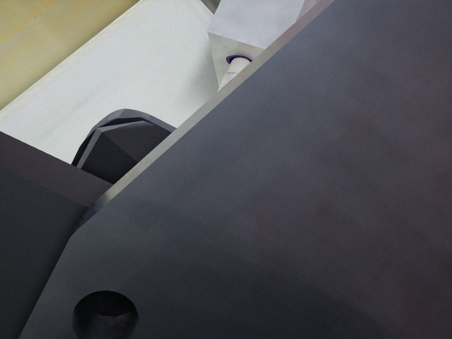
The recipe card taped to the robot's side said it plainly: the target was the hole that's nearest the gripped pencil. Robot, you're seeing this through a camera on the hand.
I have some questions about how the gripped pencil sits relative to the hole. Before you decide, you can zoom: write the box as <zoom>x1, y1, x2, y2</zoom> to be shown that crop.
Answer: <zoom>200, 20, 300, 120</zoom>
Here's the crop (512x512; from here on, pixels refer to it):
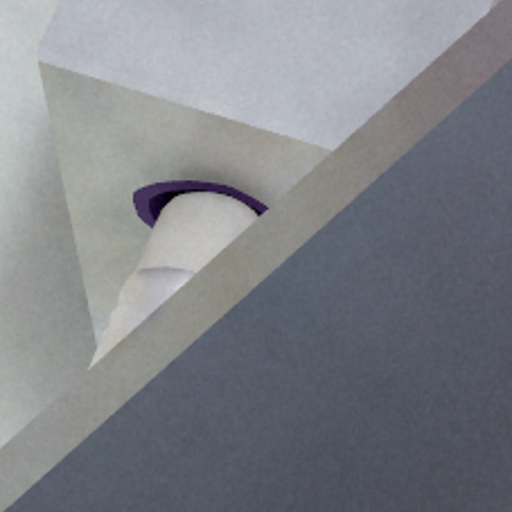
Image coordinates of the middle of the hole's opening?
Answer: (217, 228)
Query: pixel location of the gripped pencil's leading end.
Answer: (222, 218)
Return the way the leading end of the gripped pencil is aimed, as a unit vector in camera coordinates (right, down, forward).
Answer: [0.37, -0.88, 0.29]
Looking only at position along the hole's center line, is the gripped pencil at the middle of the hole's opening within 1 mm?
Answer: Yes
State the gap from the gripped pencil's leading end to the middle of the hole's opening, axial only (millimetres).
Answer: 0.6 mm
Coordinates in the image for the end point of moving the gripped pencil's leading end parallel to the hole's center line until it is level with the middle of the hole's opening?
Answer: (226, 209)
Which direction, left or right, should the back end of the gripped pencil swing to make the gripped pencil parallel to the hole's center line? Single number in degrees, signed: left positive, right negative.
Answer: 0
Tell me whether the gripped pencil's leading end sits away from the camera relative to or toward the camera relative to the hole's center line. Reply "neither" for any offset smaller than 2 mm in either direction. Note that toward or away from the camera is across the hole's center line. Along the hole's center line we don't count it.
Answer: Toward
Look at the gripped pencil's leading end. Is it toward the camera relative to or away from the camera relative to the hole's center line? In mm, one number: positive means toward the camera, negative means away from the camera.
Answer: +2.6
